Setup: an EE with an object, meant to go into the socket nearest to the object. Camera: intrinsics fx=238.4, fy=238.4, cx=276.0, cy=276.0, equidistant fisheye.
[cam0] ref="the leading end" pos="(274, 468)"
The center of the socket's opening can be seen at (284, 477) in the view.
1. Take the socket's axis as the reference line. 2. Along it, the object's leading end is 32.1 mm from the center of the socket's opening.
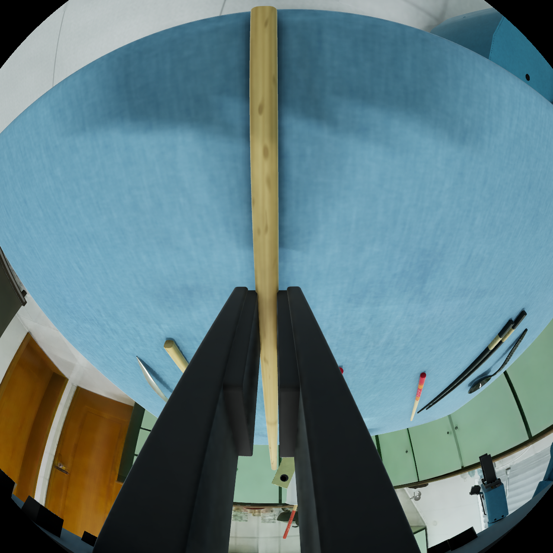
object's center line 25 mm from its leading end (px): (273, 456)
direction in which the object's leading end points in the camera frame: [0.01, 0.91, 0.42]
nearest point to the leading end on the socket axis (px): (285, 476)
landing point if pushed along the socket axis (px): (274, 470)
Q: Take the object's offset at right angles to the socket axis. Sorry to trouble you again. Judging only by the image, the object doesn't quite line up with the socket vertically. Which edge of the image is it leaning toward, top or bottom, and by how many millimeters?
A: Top, 7.1 mm
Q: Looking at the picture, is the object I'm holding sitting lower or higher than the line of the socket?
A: higher
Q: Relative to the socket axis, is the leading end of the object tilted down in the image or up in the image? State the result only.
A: down
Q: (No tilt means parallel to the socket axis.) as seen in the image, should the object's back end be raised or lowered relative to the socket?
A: it should be lowered.
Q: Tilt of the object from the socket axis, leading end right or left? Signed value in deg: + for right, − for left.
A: 0
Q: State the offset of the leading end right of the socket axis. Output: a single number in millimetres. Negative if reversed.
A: -8.0
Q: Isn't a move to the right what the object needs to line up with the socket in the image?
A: Yes
